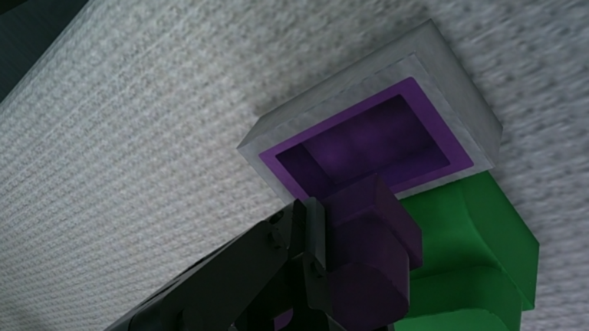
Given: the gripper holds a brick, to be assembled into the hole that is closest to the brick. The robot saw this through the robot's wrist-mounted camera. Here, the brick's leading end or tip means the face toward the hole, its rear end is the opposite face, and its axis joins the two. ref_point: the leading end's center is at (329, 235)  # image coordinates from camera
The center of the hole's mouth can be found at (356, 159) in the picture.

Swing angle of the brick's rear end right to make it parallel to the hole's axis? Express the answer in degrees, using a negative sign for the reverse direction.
-10
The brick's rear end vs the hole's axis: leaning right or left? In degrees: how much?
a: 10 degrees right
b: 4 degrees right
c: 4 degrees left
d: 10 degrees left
a
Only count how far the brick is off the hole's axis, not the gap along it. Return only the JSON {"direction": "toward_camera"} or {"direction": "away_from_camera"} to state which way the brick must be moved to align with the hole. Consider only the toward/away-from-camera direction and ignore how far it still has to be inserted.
{"direction": "toward_camera"}
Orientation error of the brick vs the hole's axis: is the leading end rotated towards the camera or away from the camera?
away
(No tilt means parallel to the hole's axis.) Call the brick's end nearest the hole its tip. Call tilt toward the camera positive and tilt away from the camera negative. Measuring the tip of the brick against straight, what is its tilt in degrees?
-10°
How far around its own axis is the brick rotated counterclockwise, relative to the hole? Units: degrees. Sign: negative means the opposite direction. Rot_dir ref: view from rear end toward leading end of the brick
-2
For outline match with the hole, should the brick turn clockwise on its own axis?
no
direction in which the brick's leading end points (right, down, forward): [0.17, -0.55, 0.82]
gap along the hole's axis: 28.7 mm
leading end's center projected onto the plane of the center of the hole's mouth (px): (351, 188)
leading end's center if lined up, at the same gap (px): (332, 207)
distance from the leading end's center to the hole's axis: 15.8 mm
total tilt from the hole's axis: 14 degrees
